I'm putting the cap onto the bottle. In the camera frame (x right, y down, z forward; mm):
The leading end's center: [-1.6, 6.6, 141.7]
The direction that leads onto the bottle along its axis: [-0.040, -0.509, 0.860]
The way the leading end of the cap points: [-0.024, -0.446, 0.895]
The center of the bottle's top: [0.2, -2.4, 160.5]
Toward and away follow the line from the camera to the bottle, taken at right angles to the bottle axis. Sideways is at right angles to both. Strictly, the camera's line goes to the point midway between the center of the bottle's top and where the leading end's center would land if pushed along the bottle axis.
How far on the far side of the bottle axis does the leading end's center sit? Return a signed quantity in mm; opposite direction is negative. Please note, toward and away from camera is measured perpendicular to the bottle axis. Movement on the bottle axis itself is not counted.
-2.0
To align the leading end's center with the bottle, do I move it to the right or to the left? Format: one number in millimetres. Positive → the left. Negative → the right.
-2.5
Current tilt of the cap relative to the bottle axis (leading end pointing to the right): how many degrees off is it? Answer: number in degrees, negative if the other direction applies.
1
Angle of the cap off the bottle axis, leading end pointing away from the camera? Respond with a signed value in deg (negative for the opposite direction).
4
